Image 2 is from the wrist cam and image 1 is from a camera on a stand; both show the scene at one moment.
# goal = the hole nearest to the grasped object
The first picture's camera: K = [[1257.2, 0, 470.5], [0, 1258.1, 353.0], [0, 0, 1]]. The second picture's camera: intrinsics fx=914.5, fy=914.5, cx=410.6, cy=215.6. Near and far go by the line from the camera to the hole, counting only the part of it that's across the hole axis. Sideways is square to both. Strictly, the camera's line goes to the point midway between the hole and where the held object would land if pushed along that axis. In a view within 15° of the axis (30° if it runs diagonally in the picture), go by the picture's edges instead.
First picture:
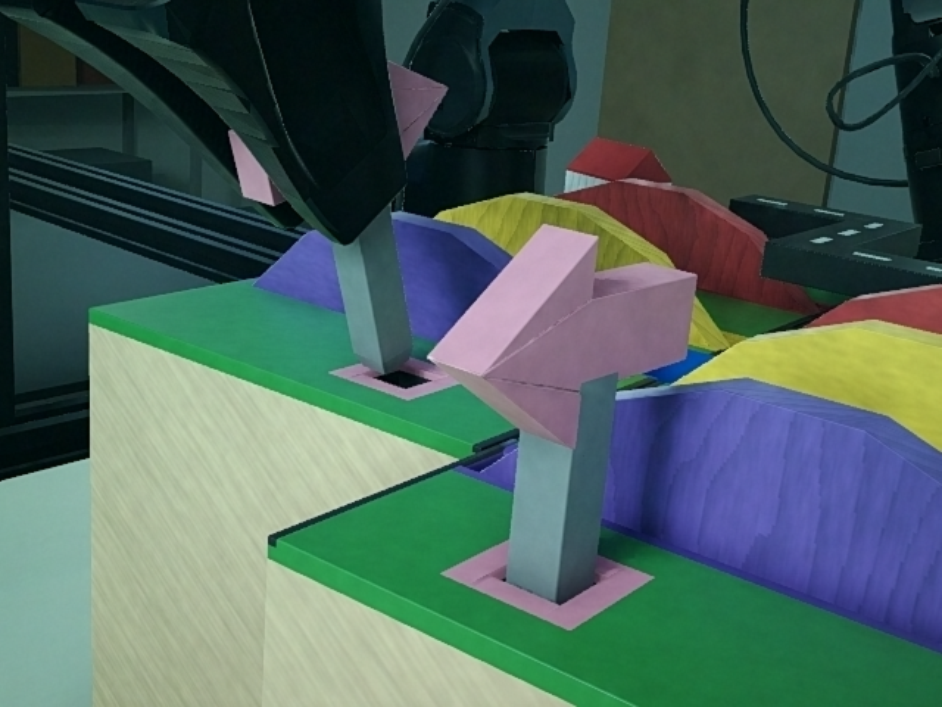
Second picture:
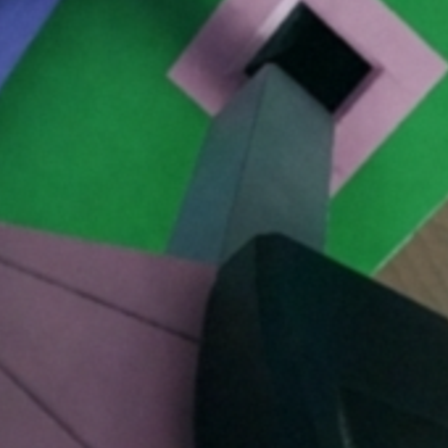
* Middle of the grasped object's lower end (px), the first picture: [386, 363]
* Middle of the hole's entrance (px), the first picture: [402, 375]
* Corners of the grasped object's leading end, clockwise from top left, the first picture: [360, 366], [387, 350], [412, 360], [385, 377]
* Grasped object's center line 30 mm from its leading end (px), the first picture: [364, 245]
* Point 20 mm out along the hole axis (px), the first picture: [408, 289]
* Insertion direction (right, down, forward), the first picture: [-0.08, 0.95, 0.29]
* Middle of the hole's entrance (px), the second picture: [303, 70]
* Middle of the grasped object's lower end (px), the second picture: [276, 105]
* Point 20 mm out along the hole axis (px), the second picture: [238, 108]
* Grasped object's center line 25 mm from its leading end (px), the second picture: [251, 222]
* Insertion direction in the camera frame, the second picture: [0.20, -0.32, 0.93]
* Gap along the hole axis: 0.0017 m
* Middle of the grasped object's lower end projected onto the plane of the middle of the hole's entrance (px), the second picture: [281, 102]
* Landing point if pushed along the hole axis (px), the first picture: [385, 370]
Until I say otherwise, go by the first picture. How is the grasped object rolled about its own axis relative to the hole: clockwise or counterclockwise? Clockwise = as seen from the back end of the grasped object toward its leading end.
Clockwise
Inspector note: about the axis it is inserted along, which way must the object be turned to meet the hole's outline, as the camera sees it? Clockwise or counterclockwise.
counterclockwise
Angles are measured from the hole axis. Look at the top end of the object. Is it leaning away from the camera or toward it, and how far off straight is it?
Toward the camera, 13.5 degrees
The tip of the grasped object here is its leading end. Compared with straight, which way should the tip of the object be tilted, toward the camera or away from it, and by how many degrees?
Toward the camera, 13.5°
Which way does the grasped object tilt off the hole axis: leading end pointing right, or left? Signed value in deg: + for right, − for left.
12.1
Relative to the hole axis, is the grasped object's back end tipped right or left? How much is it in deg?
Left, 12.1°
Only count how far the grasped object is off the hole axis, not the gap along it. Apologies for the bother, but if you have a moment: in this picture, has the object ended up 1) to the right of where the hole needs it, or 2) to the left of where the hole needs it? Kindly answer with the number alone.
2
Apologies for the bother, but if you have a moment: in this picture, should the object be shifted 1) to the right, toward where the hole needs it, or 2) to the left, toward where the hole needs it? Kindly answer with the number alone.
1
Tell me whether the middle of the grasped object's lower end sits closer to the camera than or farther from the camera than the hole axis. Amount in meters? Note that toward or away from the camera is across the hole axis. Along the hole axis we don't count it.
Farther, 0.0028 m
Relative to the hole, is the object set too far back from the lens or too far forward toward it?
Too far back from the lens, 2.8 mm.
